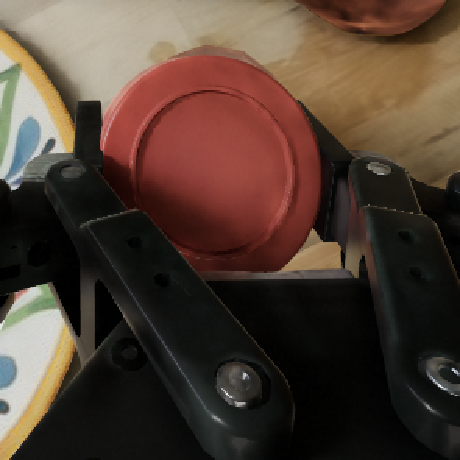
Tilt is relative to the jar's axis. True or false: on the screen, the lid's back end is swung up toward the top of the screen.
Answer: False
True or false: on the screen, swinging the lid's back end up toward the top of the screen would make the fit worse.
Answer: False
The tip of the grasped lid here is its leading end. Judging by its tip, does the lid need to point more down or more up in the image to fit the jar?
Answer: down
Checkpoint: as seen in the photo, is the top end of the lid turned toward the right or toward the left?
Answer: right
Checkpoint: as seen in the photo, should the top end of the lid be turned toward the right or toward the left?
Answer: left
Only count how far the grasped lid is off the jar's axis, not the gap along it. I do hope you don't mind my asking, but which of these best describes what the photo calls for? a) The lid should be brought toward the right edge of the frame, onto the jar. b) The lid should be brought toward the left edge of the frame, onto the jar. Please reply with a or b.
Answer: a
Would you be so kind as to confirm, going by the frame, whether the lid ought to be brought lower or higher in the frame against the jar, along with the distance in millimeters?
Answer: Higher, 14 mm
